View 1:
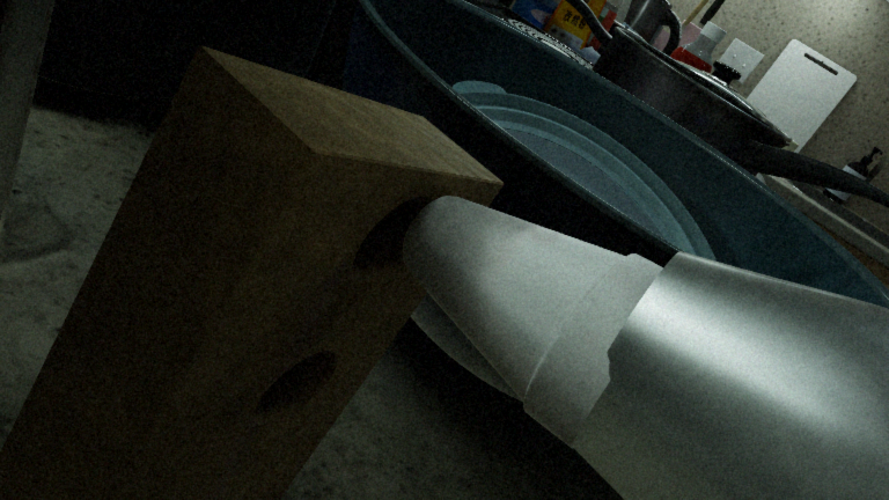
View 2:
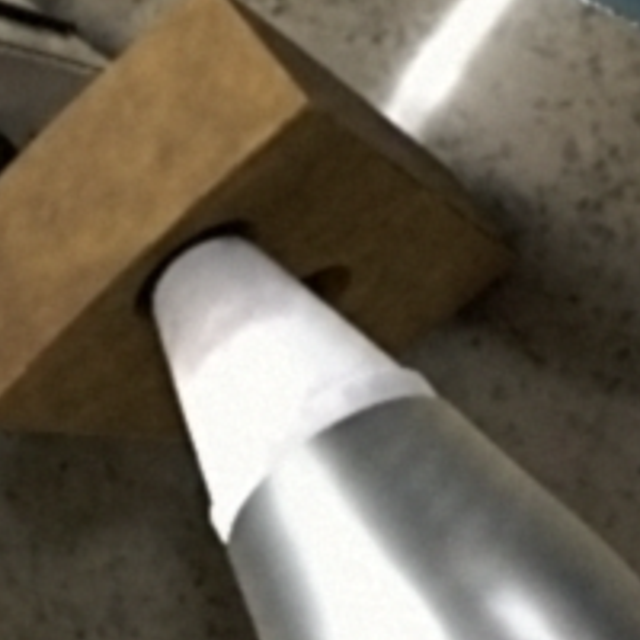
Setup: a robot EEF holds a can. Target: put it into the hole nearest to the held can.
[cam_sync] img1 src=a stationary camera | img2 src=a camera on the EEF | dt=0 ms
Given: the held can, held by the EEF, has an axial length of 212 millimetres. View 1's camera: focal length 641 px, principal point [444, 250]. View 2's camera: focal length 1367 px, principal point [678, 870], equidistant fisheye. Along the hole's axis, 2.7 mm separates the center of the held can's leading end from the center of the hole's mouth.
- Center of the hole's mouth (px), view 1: [396, 240]
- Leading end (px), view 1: [423, 228]
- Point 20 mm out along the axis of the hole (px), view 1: [465, 305]
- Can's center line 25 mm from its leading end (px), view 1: [525, 292]
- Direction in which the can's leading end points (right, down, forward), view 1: [-0.78, -0.49, 0.40]
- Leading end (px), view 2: [199, 270]
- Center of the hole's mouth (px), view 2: [196, 270]
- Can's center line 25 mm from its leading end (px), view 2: [275, 385]
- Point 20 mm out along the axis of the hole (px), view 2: [264, 363]
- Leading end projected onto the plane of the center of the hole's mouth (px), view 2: [189, 257]
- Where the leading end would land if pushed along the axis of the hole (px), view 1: [414, 220]
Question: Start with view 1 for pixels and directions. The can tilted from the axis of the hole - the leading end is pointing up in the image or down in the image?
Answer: Down
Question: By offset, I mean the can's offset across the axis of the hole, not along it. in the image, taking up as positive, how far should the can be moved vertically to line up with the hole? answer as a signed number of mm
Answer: -5 mm
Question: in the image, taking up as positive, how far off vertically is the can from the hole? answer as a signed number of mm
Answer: +5 mm
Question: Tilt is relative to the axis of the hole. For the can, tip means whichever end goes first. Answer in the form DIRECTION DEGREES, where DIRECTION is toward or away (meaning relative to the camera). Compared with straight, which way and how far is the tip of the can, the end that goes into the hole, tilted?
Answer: away 3.3
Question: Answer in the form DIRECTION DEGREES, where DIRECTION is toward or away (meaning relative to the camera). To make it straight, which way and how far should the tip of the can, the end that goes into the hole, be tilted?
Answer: toward 3.3
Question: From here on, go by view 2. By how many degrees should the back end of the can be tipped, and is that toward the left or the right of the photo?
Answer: 2.4°, toward the right.
